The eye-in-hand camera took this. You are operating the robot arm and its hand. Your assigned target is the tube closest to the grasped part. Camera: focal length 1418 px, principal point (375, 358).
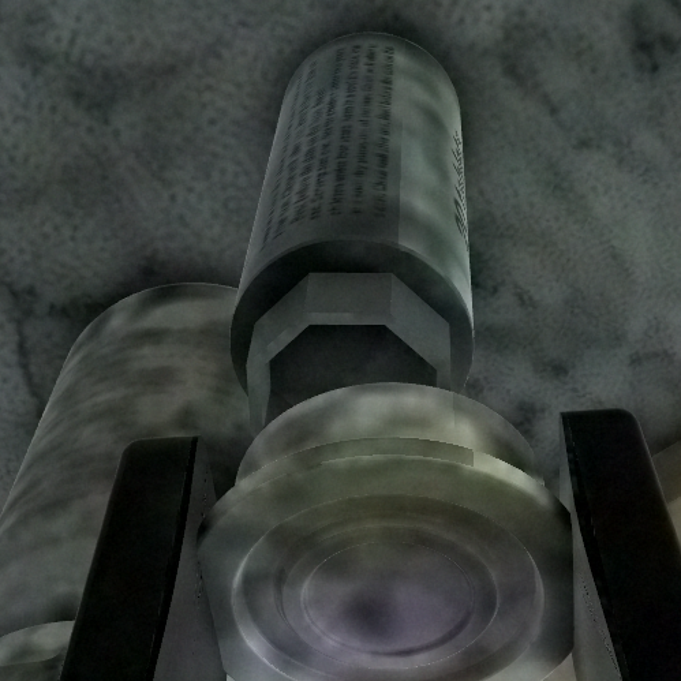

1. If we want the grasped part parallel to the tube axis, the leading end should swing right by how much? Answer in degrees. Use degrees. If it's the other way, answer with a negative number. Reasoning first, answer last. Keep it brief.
Leading end at (389, 497)
10 mm back along its center line: (388, 579)
If it were straight, that would be at (387, 566)
The difference has a component of 2.7 px right
At about 11.52 px/mm, that's 2.7 / 11.52 = 0.2 mm
Its back end leans asin(0.2 / 10) = 1° that way, so its leading end points left
So: 1
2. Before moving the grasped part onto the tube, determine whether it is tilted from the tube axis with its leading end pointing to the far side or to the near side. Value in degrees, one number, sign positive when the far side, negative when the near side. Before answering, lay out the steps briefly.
Leading end at (389, 497)
10 mm back along its center line: (388, 579)
If it were straight, that would be at (387, 566)
The difference has a component of 13.9 px to the far side
At about 8.98 px/mm, that's 13.9 / 8.98 = 1.5 mm
Its back end leans asin(1.5 / 10) = 9° that way, so its leading end points to the near side
So: -9
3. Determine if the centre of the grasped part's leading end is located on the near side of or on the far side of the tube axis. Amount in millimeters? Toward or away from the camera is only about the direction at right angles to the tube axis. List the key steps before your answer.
Leading end at (389, 497), tube at (349, 401)
Gap along the axis ≈ 24.5 mm
Pushed straight on, it lands at (394, 360)
Its miss has a component of 42.9 px to the near side
Scale that way ≈ 7.84 px/mm
Offset = 42.9 / 7.84 = 5.5 mm
So: 5.5 mm to the near side
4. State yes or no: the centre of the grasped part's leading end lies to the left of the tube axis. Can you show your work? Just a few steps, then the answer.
Leading end at (389, 497), tube at (349, 401)
Gap along the axis ≈ 24.5 mm
Pushed straight on, it lands at (394, 360)
Its miss has a component of 42.4 px right
Scale that way ≈ 9.23 px/mm
Offset = 42.4 / 9.23 = 4.6 mm
So: no
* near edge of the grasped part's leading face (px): (398, 380)
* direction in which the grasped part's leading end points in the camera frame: [0.01, -0.64, 0.77]
